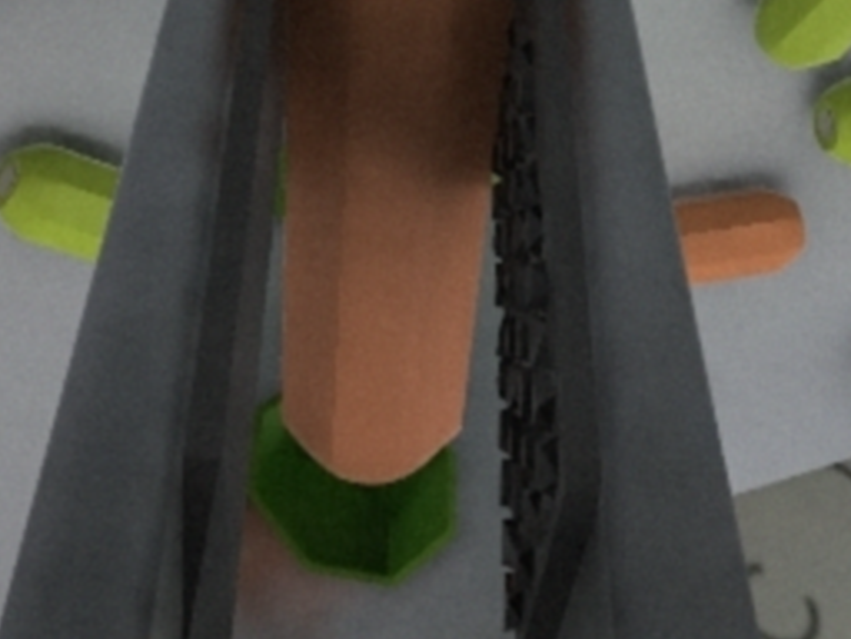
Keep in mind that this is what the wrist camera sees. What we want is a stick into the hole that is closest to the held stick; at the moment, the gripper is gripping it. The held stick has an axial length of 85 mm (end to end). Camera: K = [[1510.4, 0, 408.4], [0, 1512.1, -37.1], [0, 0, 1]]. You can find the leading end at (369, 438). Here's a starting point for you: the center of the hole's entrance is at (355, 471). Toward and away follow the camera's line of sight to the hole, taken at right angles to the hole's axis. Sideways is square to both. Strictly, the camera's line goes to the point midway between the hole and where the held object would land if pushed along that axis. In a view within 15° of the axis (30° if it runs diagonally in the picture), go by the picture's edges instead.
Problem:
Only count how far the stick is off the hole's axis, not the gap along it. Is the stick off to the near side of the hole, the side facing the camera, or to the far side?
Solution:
far
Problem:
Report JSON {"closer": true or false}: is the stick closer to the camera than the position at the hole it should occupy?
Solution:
{"closer": false}
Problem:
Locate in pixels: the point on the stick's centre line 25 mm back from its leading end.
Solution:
(381, 258)
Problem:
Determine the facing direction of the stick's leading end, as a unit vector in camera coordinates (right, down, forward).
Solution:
[-0.06, 0.82, 0.57]
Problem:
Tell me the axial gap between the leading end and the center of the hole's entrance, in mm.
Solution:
4
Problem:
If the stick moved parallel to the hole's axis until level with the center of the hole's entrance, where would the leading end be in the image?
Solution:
(355, 457)
